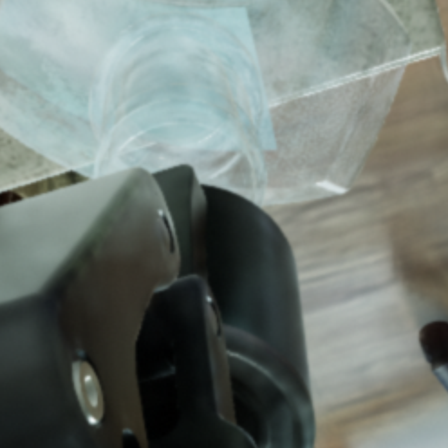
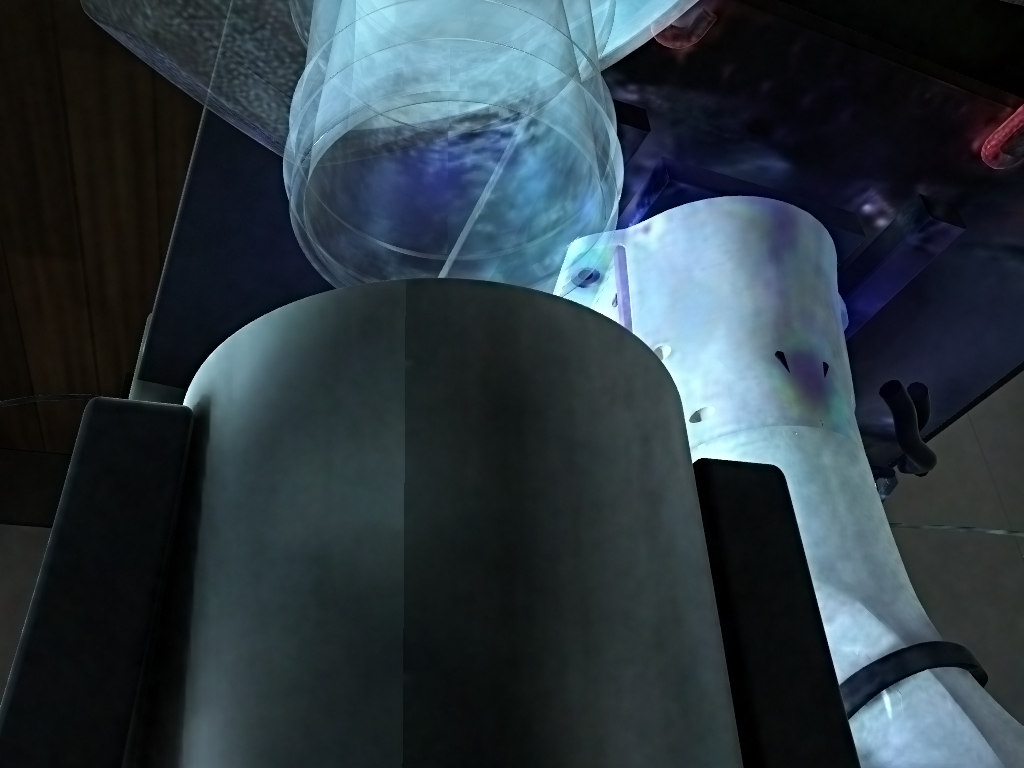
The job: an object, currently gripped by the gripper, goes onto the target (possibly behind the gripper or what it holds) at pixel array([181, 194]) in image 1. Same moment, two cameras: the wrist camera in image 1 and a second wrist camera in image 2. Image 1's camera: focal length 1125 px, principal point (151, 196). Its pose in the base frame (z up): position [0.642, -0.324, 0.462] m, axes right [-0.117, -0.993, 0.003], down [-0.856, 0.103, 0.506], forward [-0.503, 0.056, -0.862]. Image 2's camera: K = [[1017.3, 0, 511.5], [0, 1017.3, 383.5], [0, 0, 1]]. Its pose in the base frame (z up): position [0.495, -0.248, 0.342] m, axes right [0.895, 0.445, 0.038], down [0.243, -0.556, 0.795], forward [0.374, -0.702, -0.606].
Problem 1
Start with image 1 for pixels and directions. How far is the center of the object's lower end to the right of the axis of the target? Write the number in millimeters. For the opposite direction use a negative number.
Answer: -0.3

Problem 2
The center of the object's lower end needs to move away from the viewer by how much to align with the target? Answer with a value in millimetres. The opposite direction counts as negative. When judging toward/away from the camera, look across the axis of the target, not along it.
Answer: -2.1

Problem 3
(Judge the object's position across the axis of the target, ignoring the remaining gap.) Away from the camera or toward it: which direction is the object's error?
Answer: Away from the camera.
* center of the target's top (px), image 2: (455, 224)
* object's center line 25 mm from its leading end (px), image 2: (440, 724)
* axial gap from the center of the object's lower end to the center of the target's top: 28.5 mm
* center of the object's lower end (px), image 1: (183, 283)
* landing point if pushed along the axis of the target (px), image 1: (179, 203)
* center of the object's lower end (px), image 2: (437, 441)
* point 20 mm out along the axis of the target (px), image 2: (456, 373)
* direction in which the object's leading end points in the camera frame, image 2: [-0.05, -0.79, 0.62]
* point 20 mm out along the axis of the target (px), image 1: (183, 248)

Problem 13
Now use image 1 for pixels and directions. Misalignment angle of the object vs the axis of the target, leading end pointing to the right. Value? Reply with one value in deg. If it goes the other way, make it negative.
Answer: 1
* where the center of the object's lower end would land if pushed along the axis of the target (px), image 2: (439, 215)

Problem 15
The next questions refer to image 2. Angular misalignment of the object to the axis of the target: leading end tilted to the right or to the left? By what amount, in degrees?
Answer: left, 1 degree

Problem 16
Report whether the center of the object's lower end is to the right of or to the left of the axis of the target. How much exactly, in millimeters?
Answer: left, 1.7 mm

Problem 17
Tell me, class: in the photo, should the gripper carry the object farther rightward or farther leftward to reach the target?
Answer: It should carry it farther rightward.
